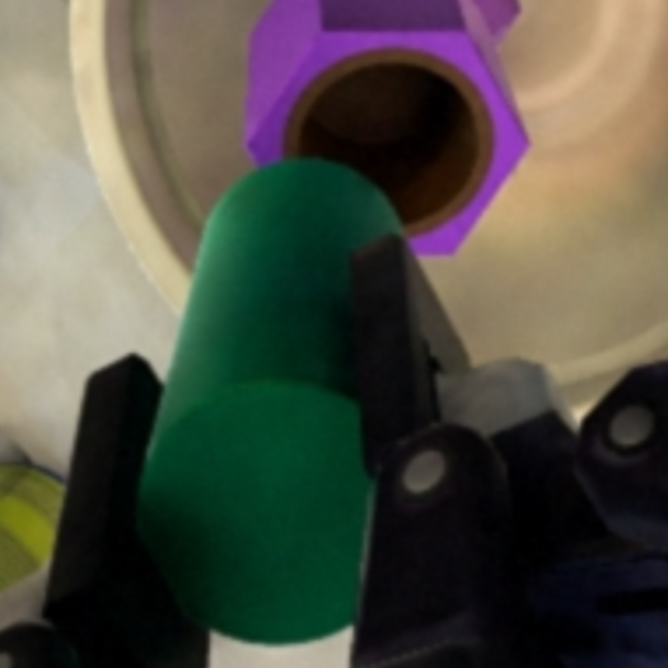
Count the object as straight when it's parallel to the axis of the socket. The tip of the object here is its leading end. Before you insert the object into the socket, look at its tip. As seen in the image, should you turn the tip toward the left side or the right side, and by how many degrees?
The left side, 2 degrees
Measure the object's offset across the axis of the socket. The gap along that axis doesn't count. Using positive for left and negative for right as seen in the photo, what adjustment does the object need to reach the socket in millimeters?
-15 mm
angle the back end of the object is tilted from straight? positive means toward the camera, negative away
+7°
